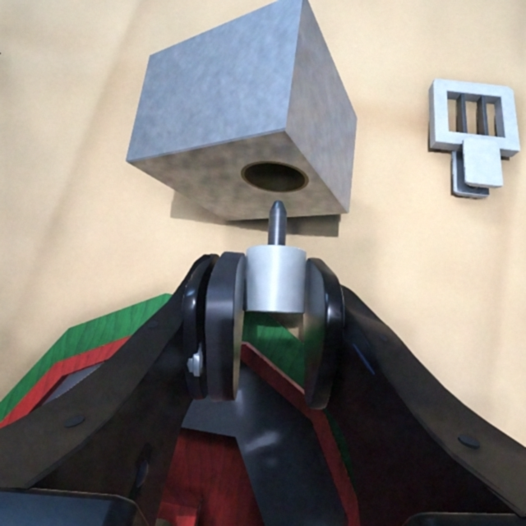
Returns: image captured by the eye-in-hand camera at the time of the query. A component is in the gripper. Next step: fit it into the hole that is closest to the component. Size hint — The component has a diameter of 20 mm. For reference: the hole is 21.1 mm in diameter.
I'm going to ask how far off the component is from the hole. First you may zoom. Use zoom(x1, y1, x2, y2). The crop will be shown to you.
zoom(160, 90, 390, 320)
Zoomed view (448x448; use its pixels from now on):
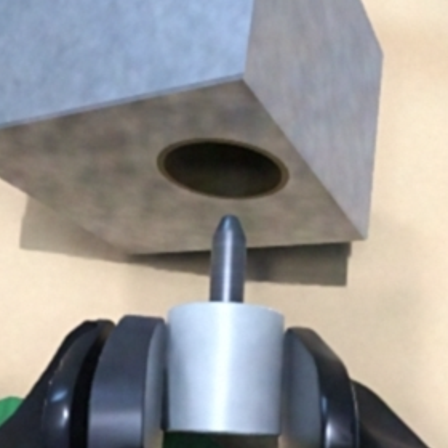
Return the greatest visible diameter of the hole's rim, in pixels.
119 px
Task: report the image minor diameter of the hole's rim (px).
53 px
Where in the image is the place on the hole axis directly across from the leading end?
(216, 215)
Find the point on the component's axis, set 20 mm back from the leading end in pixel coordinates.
(224, 329)
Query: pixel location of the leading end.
(230, 216)
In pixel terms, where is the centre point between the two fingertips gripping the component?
(223, 349)
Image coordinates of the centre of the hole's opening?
(222, 171)
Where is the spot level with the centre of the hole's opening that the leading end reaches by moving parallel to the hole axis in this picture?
(235, 173)
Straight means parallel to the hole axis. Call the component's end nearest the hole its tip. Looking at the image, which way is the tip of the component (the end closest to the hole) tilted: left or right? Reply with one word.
left
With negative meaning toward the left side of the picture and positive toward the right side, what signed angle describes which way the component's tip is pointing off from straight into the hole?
-5°
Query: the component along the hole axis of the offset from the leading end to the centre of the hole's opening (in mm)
8.2 mm
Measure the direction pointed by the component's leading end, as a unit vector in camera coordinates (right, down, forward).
[0.05, -0.99, 0.16]
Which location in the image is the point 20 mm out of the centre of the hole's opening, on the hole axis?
(208, 280)
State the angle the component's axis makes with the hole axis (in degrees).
5 deg
